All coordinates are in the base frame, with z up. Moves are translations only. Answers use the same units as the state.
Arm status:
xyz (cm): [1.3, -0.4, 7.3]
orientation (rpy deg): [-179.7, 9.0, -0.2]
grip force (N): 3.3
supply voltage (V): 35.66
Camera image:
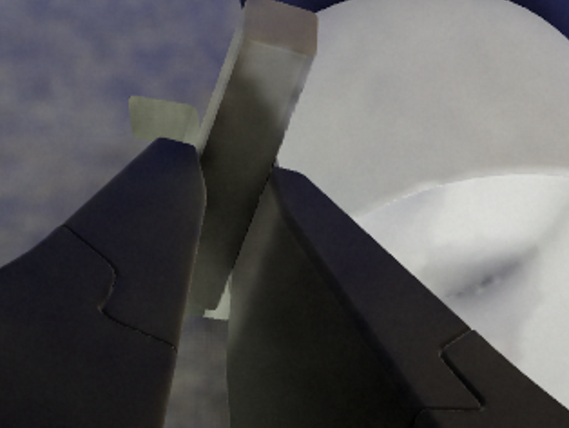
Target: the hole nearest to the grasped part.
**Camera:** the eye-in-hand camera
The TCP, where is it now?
[1.3, -0.4, 7.3]
